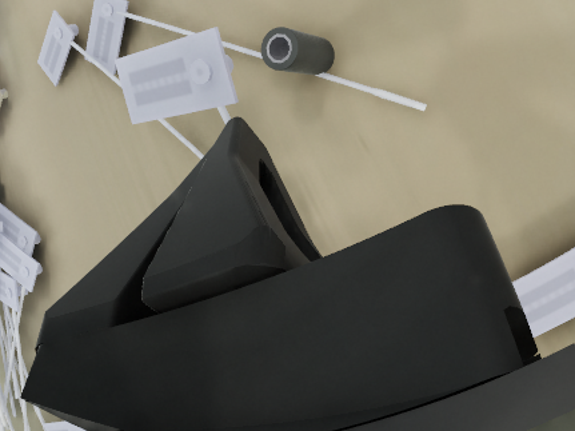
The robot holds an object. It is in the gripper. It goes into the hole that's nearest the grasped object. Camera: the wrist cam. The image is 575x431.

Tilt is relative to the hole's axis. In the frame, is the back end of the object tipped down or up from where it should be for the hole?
down

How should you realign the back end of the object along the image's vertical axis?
Tilt it up

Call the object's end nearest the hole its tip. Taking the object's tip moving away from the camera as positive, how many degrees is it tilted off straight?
5°

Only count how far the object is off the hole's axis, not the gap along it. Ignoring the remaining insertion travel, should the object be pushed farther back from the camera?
Yes.

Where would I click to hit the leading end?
(224, 64)

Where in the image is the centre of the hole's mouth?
(279, 48)

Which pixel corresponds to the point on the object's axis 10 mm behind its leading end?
(203, 70)

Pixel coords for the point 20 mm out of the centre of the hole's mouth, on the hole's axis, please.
(244, 41)

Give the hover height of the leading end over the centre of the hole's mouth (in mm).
30 mm

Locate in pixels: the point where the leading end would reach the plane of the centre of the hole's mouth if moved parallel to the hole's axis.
(278, 72)
